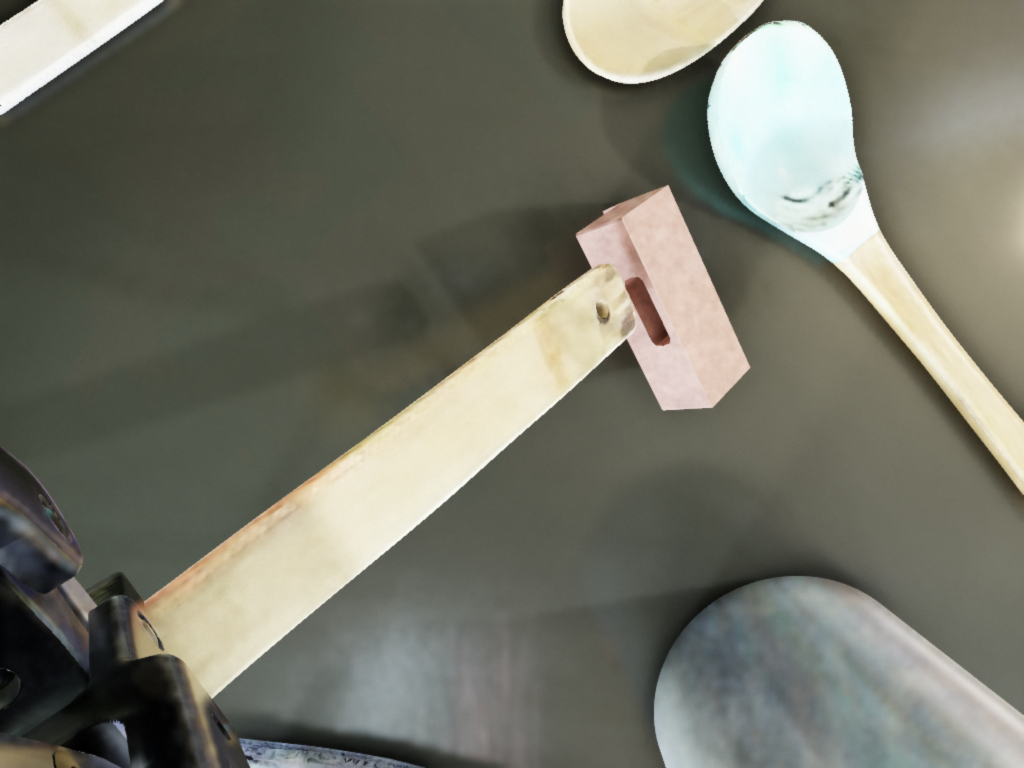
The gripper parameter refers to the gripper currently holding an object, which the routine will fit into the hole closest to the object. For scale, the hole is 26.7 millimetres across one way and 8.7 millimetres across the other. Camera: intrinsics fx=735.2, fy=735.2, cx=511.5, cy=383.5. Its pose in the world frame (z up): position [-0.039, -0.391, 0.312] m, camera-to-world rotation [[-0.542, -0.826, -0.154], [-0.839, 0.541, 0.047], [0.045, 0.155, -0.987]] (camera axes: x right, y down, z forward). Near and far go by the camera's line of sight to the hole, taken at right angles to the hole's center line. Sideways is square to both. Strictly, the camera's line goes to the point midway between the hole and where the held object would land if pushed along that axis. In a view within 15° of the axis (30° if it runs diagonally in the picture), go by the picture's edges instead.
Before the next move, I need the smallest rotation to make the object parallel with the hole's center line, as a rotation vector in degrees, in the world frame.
[-10, -1, 2]

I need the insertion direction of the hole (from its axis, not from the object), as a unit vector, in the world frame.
[0.00, -0.82, -0.57]

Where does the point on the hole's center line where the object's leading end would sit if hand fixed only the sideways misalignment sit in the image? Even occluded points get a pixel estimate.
(631, 325)

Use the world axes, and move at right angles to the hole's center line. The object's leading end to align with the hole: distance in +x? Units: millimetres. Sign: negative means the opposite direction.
-11.1

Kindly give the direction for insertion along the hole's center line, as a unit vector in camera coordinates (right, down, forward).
[0.66, -0.53, 0.53]

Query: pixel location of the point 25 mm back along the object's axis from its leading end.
(582, 325)

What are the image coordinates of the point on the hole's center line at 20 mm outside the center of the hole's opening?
(612, 341)

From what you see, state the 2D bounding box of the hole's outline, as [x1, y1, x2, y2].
[621, 275, 673, 347]

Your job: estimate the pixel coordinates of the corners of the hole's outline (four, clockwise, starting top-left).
(621, 280), (640, 275), (673, 344), (654, 347)

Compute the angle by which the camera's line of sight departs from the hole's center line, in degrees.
47

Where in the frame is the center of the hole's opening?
(647, 312)

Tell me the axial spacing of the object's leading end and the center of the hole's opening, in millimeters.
9.2

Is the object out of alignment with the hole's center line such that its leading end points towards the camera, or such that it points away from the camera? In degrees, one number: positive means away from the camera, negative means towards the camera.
10

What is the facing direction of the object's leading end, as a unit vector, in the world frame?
[-0.03, -0.71, -0.71]

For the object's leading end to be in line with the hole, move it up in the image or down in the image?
Down

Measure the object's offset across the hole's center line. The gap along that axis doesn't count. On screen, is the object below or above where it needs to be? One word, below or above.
above

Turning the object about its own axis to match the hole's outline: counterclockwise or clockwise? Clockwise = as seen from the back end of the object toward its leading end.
Counterclockwise

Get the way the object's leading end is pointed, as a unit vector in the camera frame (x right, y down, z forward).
[0.58, -0.47, 0.67]

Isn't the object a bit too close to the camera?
Yes

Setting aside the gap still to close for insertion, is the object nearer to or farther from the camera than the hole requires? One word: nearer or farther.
nearer
